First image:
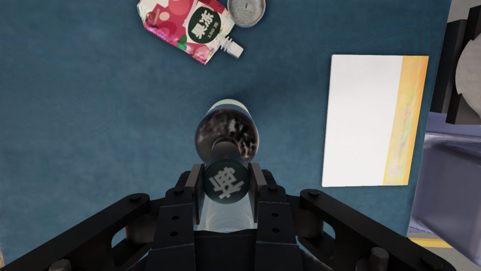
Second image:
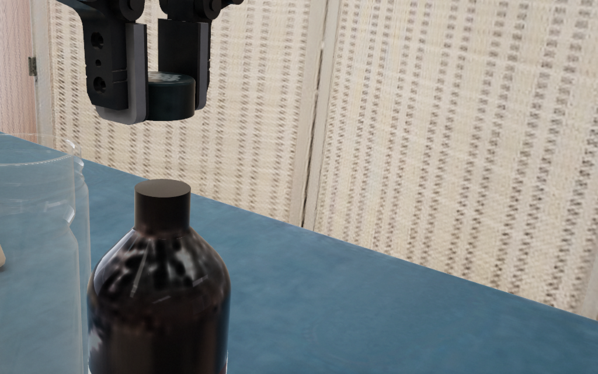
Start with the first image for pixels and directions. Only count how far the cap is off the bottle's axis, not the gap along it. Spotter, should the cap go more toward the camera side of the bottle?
Yes
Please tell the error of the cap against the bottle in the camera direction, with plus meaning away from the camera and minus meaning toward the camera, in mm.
+1.4 mm
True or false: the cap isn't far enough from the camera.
False
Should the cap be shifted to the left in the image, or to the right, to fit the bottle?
It should be shifted to the left.
